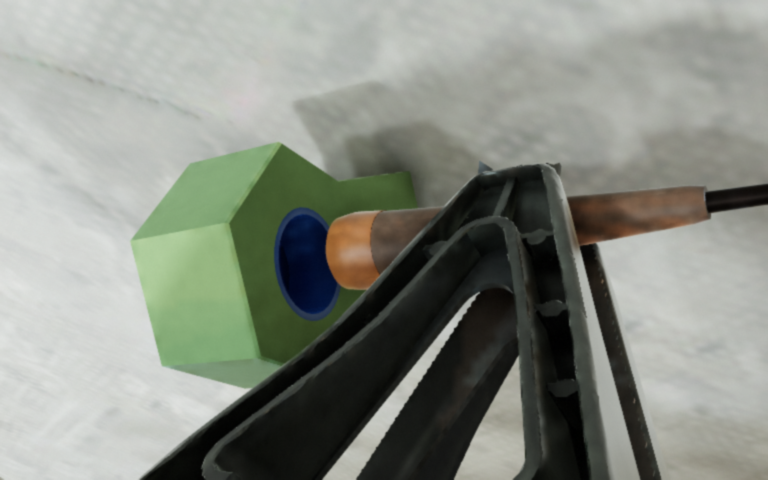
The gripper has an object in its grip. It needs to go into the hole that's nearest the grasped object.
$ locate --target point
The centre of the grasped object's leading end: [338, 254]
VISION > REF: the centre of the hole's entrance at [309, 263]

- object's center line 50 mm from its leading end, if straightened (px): [621, 210]
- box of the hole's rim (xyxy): [278, 214, 337, 313]
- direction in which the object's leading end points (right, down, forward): [-0.86, 0.12, 0.50]
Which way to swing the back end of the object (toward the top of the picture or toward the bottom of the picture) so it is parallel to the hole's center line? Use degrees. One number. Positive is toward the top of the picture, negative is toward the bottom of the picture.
1
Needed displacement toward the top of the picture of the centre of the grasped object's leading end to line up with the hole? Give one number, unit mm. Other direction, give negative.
-1.0
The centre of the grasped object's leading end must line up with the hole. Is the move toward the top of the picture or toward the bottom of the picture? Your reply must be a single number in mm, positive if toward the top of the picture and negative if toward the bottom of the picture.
-1.0
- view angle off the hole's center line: 55°
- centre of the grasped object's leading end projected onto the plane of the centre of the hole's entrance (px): [303, 259]
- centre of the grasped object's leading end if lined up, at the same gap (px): [344, 258]
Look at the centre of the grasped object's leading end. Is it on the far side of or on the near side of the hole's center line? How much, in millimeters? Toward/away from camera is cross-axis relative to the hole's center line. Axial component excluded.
near side, 1.7 mm
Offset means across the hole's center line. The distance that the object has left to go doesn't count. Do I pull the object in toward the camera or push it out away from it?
Push it out away from the camera, 1.7 mm.
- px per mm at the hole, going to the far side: 3.1
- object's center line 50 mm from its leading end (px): [621, 214]
